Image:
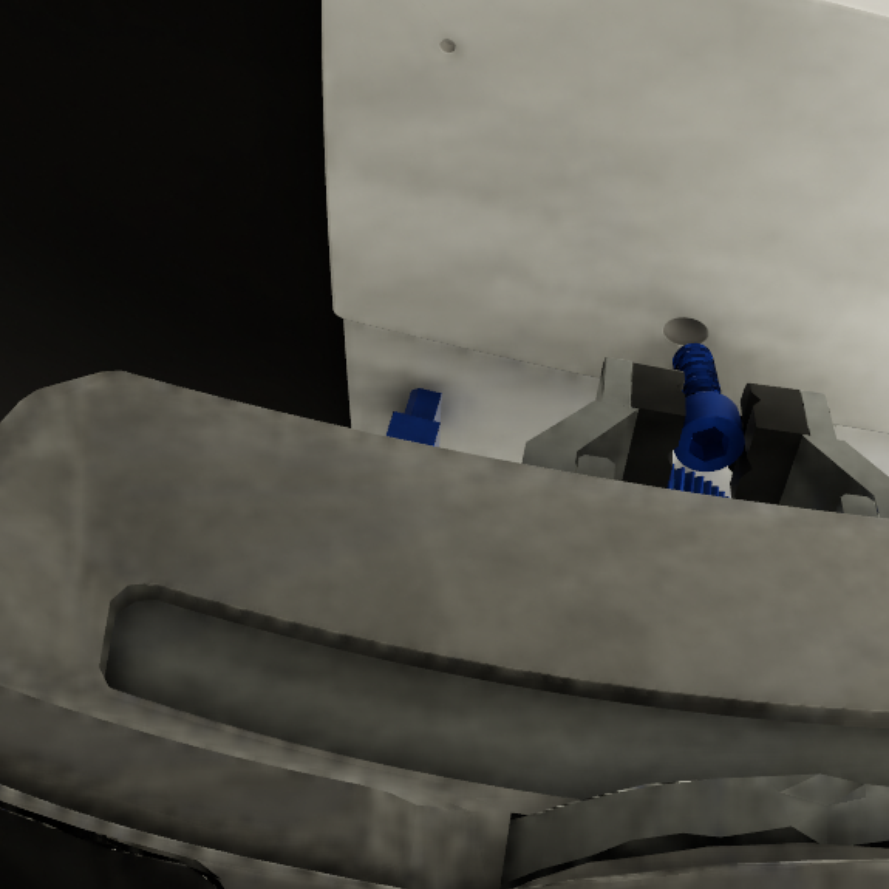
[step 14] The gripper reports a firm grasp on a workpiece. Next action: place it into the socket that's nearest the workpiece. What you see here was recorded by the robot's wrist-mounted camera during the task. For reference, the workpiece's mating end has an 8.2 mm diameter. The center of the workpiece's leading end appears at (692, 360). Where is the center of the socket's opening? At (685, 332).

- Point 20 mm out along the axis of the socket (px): (676, 413)
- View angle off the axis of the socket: 51°
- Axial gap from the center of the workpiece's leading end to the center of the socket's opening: 6.5 mm
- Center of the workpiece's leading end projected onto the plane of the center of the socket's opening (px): (695, 335)
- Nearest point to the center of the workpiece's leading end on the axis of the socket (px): (682, 357)
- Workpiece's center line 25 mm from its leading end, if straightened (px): (681, 466)
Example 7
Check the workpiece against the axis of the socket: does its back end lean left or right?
Right
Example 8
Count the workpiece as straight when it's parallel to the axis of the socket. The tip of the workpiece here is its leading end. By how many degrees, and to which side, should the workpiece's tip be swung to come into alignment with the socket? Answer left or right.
9 degrees, right
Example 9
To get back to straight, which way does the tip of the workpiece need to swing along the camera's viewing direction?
Toward the camera
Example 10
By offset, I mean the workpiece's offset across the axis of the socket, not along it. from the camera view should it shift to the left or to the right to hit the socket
to the left
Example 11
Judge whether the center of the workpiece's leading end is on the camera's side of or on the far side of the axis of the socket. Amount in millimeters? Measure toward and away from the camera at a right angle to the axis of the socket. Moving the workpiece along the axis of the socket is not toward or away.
Far side, 0.6 mm
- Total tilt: 23°
